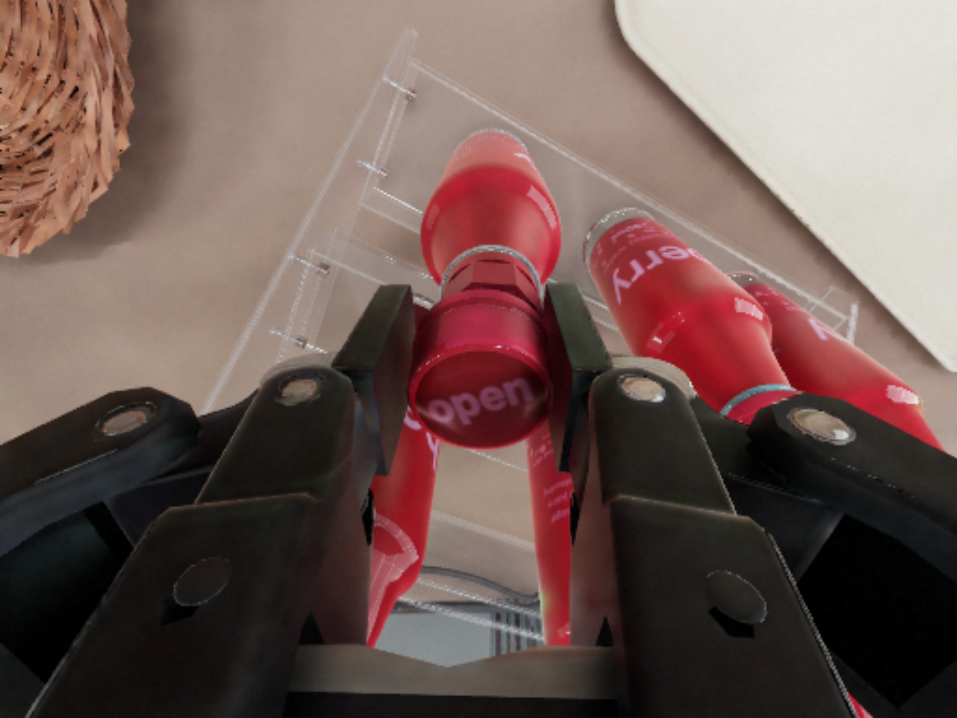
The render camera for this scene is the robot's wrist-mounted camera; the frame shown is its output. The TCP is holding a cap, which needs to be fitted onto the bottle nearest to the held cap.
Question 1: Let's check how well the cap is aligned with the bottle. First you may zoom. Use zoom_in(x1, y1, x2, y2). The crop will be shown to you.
zoom_in(350, 220, 590, 460)
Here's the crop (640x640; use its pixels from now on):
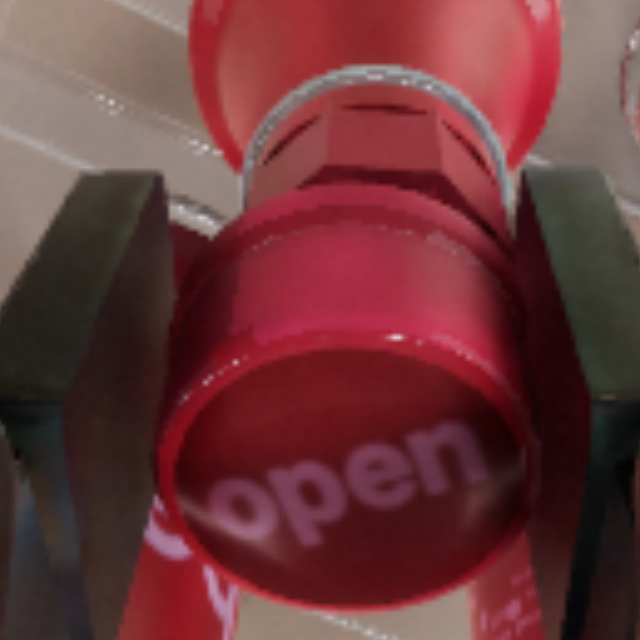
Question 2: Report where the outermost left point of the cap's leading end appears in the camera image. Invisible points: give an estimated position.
[172, 341]
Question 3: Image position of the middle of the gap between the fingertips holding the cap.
[352, 293]
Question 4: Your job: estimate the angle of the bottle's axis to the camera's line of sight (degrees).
29
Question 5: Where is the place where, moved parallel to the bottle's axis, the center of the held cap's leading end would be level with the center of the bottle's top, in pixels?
[350, 322]
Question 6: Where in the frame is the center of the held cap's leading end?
[350, 343]
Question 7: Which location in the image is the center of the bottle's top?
[372, 294]
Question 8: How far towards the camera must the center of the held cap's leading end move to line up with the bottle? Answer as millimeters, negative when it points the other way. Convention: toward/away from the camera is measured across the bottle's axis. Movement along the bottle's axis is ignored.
2.7
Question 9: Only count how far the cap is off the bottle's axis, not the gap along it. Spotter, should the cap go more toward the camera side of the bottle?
Yes
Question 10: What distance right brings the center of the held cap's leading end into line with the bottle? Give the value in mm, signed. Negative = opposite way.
1.8
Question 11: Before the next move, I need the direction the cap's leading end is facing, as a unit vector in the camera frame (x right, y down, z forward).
[0.01, -0.60, 0.80]
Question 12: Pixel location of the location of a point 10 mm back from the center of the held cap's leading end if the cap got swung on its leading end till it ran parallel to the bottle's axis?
[347, 414]
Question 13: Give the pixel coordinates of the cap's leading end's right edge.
[528, 345]
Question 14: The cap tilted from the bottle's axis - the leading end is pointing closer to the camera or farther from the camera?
closer
